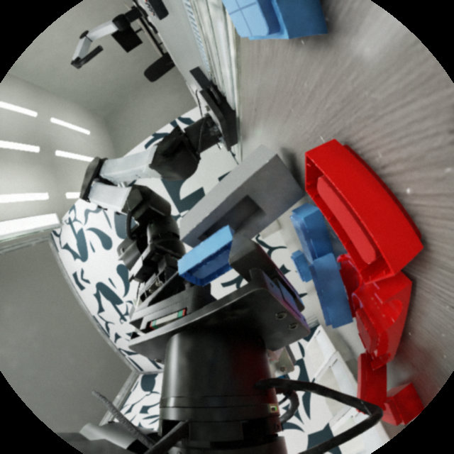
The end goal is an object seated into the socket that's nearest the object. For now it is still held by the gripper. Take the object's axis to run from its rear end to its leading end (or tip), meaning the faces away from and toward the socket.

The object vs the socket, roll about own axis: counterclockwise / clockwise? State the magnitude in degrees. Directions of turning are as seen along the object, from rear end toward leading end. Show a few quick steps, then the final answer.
Across its leading end, its midline runs from (189,262) to (234,232)
Matched to the socket, that would run from (192,263) to (232,230)
So it's rolled about 6° clockwise
Answer: 6 degrees clockwise

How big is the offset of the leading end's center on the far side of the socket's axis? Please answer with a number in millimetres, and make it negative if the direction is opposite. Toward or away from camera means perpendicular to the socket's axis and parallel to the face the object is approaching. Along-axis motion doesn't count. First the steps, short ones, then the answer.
Leading end at (210,248), socket at (232,226)
Gap along the axis ≈ 6.9 mm
Pushed straight in, it lands at (209,243)
Its miss has a component of 10.7 px away from the camera
Scale that way ≈ 0.74 px/mm
Offset = 10.7 / 0.74 = 14.5 mm
Answer: 14.5

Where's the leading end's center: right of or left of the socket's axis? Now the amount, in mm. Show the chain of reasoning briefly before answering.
Leading end at (210,248), socket at (232,226)
Gap along the axis ≈ 6.9 mm
Pushed straight in, it lands at (209,243)
Its miss has a component of 26.2 px left
Scale that way ≈ 0.99 px/mm
Offset = 26.2 / 0.99 = 26.5 mm
Answer: 26.5 mm left

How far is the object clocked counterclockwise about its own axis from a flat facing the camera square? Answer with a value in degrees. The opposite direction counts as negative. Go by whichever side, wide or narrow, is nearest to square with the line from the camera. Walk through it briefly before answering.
Across its leading end, its midline runs from (189,262) to (234,232)
Square to the camera, that would run from (182,254) to (239,242)
So it's rolled about 31° counterclockwise
Answer: 31
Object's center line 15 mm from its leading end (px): (213,259)
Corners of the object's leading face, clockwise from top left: (180,256), (226,224), (241,239), (198,267)
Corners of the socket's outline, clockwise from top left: (197,238), (247,194), (267,214), (220,252)
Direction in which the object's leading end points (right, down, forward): [-0.21, -0.61, 0.76]
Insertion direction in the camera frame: [-0.20, -0.61, 0.77]
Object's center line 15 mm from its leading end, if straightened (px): (213,259)
